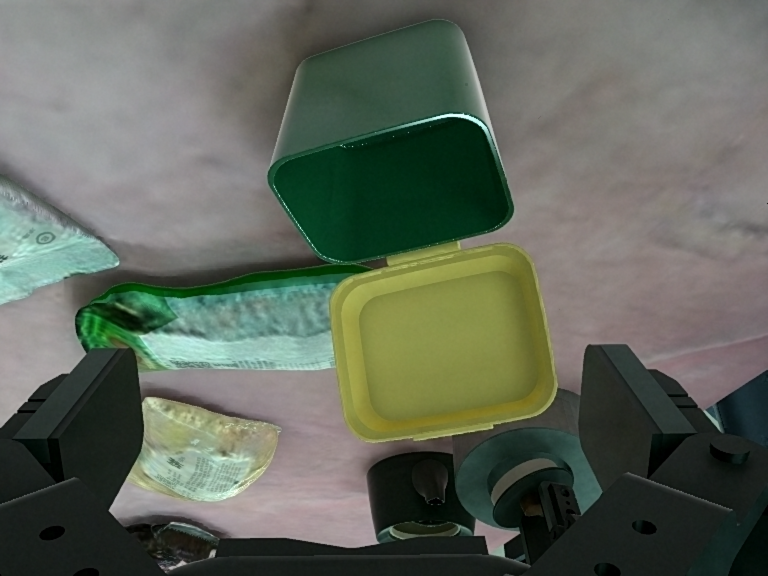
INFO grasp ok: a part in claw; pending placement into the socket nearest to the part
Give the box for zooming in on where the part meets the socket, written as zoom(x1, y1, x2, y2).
zoom(410, 366, 620, 576)
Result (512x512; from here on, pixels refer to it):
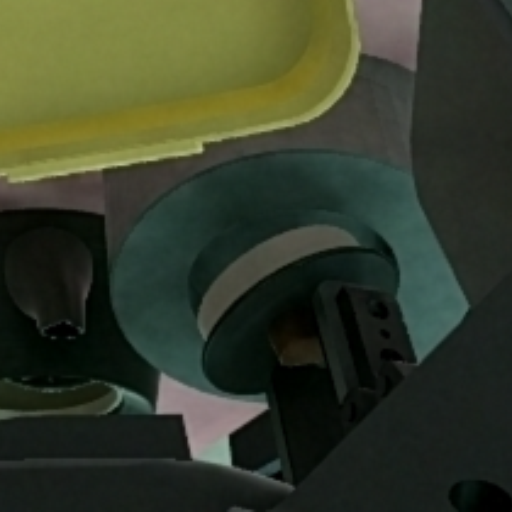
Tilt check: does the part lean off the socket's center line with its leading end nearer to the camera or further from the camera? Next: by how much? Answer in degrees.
12° nearer
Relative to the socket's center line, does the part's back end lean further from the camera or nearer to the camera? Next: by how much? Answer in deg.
12° further
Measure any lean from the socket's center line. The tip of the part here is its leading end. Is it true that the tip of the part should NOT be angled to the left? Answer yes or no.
yes
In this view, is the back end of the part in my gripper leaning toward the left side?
No
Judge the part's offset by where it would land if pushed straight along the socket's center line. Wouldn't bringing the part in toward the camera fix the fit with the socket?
No
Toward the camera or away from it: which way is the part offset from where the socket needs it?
Toward
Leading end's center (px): (277, 285)
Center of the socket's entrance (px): (293, 284)
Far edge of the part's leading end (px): (280, 333)
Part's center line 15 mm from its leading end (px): (304, 328)
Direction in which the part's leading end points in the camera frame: [-0.36, -0.60, 0.72]
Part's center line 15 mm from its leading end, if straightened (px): (284, 327)
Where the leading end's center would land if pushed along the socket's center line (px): (270, 245)
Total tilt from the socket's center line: 23°
